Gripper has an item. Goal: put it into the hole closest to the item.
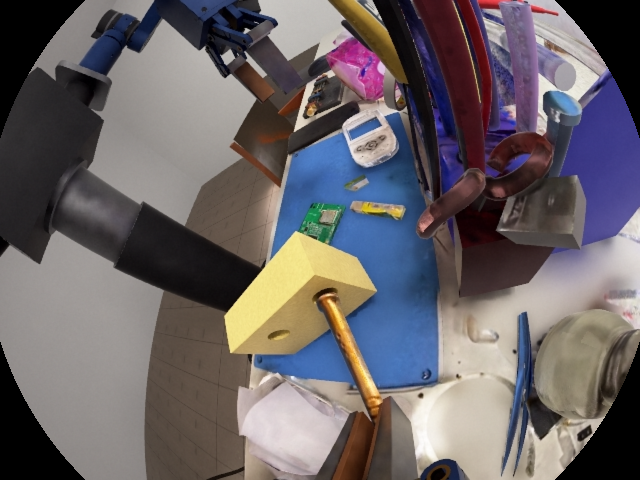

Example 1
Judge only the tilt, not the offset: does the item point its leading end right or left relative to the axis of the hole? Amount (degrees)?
Right, 1 deg
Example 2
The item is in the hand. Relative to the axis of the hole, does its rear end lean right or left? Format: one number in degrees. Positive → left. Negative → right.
1
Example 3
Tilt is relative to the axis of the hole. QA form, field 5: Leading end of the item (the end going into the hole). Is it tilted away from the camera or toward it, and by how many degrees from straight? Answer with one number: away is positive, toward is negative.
2°
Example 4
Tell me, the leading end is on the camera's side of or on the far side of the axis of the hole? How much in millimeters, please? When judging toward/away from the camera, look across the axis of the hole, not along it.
Camera's side, 7 mm
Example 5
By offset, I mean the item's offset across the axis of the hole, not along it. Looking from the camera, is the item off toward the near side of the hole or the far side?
Near side
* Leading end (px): [326, 297]
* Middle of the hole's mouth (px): [325, 296]
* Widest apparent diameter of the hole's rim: 28 px
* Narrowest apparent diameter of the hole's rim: 13 px
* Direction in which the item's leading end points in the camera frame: [-0.33, -0.65, 0.68]
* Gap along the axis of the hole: 5 mm
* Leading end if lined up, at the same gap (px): [327, 302]
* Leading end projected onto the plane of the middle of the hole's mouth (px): [323, 291]
